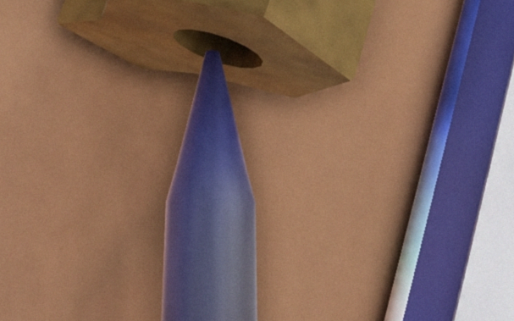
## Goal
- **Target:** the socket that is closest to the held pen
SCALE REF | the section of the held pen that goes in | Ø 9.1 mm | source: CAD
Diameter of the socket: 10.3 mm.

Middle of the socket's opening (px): (217, 49)
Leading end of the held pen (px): (212, 52)
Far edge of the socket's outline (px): (213, 61)
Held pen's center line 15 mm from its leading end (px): (210, 193)
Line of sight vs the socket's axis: 74°
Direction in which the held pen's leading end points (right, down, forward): [0.01, -0.98, 0.20]
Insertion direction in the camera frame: [0.31, -0.92, 0.23]
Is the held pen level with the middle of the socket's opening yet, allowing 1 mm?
Yes
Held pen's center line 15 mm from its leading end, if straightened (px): (167, 186)
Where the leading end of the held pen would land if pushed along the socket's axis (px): (215, 44)
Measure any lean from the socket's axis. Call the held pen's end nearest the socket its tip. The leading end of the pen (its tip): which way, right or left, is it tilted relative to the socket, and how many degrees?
Left, 17°
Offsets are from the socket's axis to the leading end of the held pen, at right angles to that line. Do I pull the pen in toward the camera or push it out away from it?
Push it out away from the camera, 1.8 mm.
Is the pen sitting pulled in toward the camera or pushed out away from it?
Pulled in toward the camera, 1.8 mm.
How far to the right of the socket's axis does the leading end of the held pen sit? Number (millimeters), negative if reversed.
-0.4
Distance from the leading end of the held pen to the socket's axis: 1.8 mm
